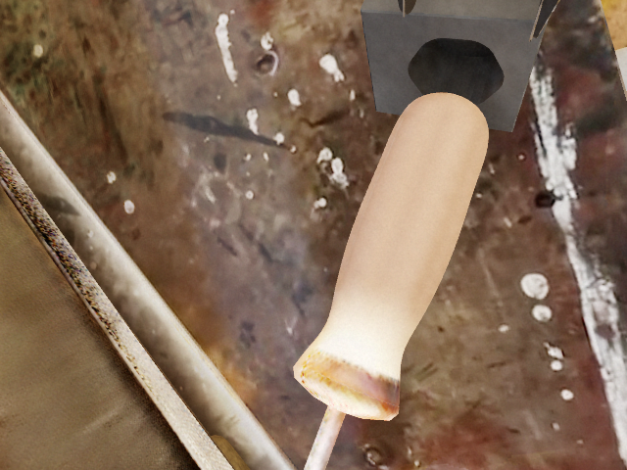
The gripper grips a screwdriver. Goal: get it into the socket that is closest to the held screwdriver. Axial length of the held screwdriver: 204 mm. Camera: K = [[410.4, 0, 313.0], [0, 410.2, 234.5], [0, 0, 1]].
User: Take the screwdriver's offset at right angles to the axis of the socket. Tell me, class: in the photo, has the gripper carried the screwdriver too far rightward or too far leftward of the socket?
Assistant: It has carried it too far rightward.

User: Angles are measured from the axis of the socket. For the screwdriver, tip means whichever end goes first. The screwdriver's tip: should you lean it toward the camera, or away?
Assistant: away

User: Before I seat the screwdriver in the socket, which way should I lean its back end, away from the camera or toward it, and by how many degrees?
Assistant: Toward the camera, by 2 degrees.

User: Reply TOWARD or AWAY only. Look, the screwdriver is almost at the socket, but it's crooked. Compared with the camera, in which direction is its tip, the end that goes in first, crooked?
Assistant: TOWARD

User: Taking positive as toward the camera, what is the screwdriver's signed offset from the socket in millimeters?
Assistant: -1.7 mm

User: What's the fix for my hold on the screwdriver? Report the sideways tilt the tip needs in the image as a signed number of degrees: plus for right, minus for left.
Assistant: -2°

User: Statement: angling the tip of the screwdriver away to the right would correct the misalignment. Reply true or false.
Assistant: false

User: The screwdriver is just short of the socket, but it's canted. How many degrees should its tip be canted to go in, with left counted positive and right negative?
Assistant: +2°
